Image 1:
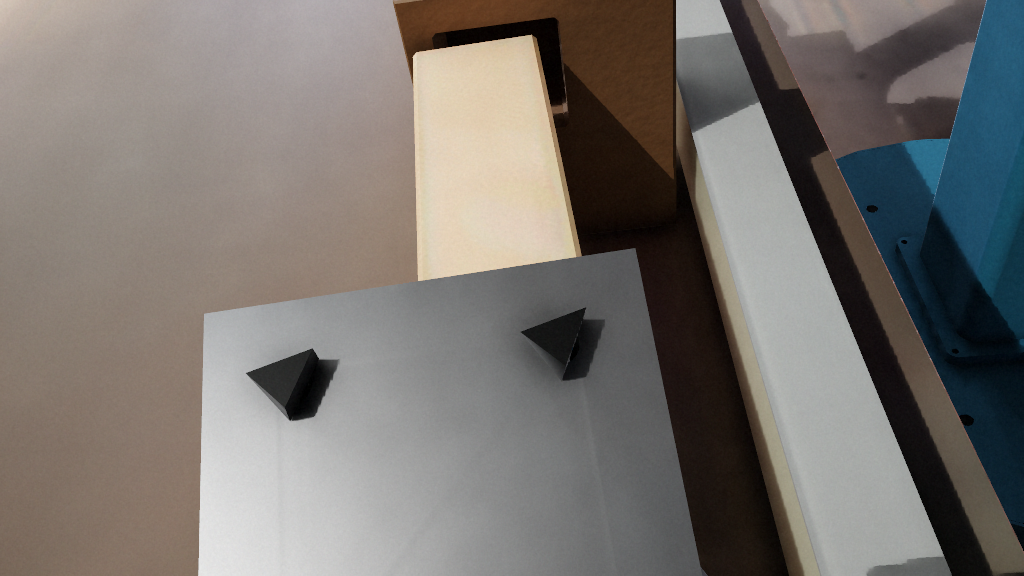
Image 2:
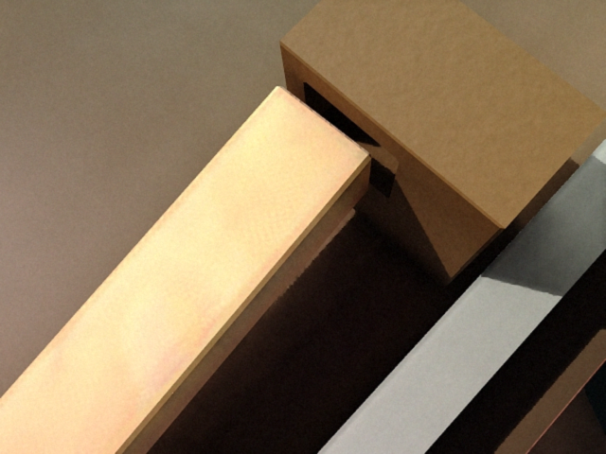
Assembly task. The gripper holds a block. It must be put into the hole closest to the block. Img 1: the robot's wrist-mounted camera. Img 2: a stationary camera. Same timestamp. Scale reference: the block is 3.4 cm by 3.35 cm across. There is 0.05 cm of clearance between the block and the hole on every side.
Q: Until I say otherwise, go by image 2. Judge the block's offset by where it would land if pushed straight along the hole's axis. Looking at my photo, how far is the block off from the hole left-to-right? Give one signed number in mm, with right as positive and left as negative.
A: -6 mm

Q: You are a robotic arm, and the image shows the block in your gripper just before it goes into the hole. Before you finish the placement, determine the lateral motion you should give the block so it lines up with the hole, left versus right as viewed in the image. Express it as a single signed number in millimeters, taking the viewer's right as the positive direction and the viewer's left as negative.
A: +6 mm

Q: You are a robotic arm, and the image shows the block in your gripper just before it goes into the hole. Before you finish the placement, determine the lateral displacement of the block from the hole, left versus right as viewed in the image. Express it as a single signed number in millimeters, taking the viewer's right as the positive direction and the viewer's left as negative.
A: -6 mm

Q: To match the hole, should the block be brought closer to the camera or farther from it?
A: Closer

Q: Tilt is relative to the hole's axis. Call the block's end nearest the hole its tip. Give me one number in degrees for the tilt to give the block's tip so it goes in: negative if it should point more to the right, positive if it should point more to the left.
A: -4°

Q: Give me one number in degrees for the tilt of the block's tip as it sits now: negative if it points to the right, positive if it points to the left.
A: +4°
